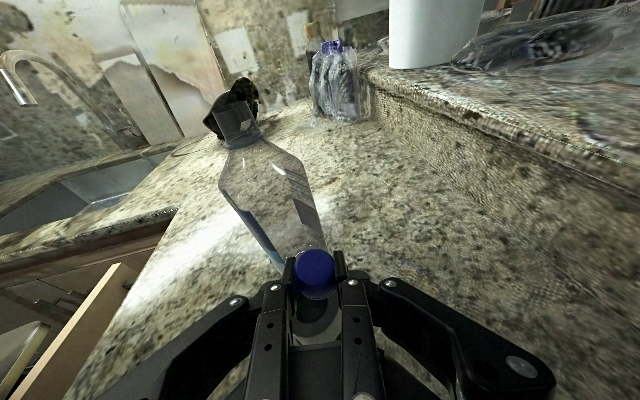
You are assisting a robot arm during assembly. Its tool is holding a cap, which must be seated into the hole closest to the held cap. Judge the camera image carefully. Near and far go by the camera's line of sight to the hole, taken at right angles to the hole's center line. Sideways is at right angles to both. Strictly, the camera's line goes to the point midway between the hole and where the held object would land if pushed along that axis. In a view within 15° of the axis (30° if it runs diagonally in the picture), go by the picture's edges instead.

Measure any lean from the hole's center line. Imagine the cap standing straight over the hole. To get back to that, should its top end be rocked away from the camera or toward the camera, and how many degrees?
Away from the camera, 9 degrees.
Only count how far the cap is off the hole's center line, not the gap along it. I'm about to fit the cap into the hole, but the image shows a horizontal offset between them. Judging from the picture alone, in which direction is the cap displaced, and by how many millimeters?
Right, 14 mm.
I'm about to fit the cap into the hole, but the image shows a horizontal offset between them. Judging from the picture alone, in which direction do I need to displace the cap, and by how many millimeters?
Left, 14 mm.
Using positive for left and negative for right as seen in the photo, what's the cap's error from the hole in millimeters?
-14 mm
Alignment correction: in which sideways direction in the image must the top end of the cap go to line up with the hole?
Left
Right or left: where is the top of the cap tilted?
right
